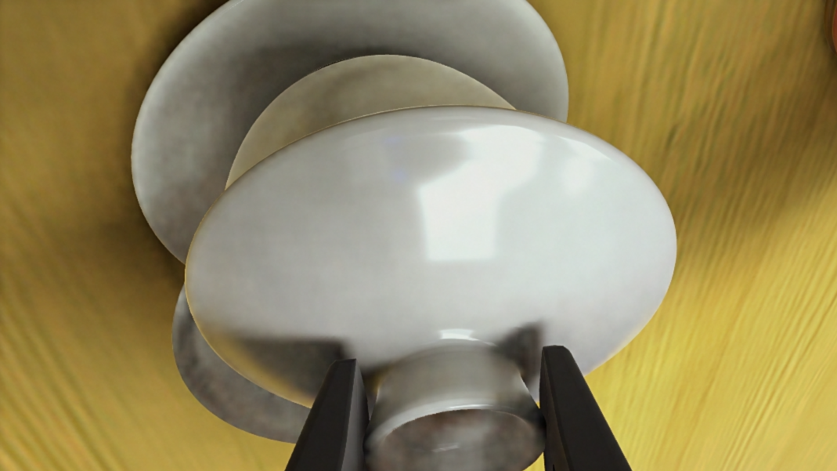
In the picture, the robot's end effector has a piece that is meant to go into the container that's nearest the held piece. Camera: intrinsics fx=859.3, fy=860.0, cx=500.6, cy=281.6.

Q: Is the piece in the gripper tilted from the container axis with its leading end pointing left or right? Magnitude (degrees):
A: 13° right
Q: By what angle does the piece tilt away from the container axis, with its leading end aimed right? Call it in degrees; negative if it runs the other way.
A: 13
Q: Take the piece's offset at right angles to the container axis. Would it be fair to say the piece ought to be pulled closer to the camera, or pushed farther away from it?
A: pushed
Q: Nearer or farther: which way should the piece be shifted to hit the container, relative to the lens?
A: Farther
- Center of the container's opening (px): (426, 309)
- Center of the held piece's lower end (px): (438, 287)
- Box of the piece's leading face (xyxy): [187, 99, 674, 409]
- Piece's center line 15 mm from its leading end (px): (447, 368)
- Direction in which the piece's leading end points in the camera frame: [-0.13, -0.78, 0.61]
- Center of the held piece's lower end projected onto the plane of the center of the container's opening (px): (417, 236)
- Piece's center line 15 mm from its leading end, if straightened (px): (470, 363)
